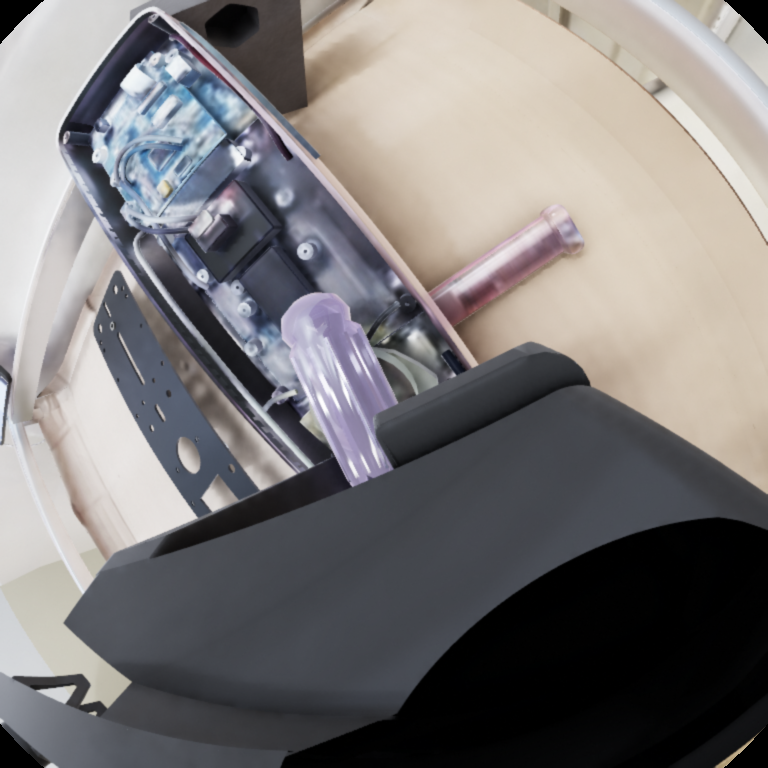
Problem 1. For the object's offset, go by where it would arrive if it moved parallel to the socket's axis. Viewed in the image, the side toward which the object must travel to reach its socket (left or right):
Right

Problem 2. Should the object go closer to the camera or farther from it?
Closer

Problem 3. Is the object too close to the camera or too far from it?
Too far

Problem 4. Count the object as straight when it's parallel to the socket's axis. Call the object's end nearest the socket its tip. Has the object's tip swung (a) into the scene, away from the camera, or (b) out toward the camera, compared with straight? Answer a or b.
a

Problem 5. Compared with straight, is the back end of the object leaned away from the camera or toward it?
Toward the camera
